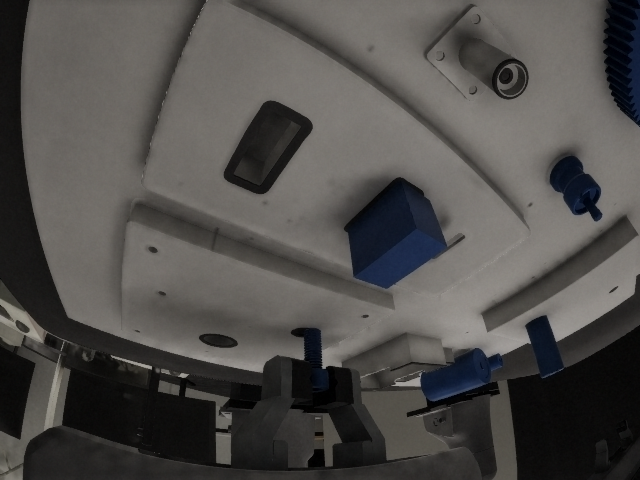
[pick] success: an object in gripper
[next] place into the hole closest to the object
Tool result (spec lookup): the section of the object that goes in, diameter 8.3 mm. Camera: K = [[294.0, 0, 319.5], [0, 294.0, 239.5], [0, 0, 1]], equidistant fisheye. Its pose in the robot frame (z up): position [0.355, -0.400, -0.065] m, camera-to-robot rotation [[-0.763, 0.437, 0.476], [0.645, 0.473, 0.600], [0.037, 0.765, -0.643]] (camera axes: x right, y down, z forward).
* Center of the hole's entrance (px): (303, 332)
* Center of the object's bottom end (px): (312, 330)
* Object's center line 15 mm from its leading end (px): (313, 360)
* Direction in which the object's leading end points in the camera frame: [-0.04, -0.75, 0.66]
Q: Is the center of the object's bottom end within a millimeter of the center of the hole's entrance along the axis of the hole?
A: Yes
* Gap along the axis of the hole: 1 mm
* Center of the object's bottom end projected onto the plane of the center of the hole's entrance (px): (312, 329)
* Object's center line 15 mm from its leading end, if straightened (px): (313, 360)
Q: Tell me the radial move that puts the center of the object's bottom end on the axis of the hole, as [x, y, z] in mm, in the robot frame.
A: [5.8, 0.5, 0.0]
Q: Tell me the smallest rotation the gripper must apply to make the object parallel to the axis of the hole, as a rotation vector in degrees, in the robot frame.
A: [-1, 1, 0]
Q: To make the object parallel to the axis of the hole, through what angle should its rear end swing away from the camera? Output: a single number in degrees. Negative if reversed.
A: +1
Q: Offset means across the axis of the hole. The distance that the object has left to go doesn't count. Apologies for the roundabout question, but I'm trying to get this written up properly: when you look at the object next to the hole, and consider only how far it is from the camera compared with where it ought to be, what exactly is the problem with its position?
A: It's too close to the camera
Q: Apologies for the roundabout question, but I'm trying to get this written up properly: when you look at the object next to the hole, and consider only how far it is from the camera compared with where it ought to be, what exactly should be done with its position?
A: Move it farther from the camera
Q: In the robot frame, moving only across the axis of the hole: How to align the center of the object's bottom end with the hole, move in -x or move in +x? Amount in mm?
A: 6 mm +x
